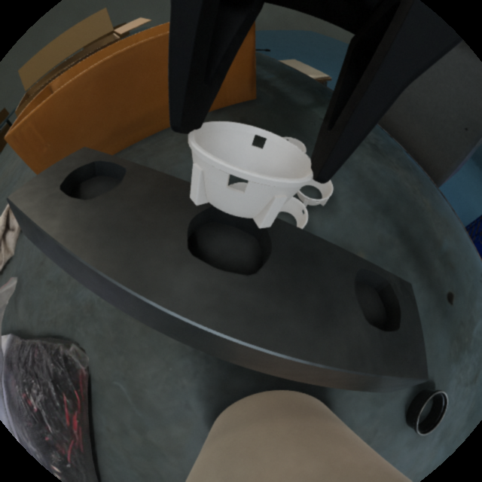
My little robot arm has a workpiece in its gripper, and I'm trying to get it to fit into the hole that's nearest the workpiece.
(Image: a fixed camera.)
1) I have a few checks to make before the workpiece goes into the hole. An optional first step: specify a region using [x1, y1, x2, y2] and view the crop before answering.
[70, 70, 300, 300]
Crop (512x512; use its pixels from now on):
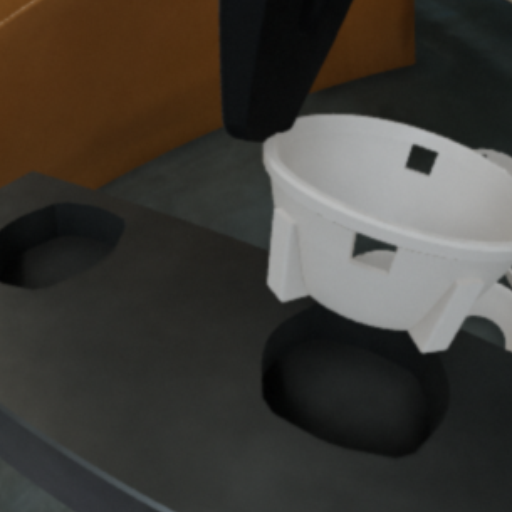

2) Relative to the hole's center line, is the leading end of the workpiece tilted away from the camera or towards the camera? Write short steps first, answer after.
If it were straight, the workpiece would be seen about 59° from end-on
It's seen about 57° from end-on
Its tail end leans 59 - 57 = 2° towards the camera, so its leading end points away from the camera
Final answer: away

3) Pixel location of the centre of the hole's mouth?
[359, 369]

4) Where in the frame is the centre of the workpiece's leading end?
[378, 268]

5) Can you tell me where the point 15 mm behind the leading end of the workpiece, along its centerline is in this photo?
[407, 180]

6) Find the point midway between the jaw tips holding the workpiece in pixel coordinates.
[403, 185]

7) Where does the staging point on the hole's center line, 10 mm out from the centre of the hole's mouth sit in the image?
[373, 329]

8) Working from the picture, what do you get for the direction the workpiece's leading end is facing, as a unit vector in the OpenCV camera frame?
[-0.26, 0.64, 0.72]

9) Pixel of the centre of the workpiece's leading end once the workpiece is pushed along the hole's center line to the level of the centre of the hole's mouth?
[346, 365]

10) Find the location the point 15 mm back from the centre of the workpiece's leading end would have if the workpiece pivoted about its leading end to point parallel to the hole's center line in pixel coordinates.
[408, 179]
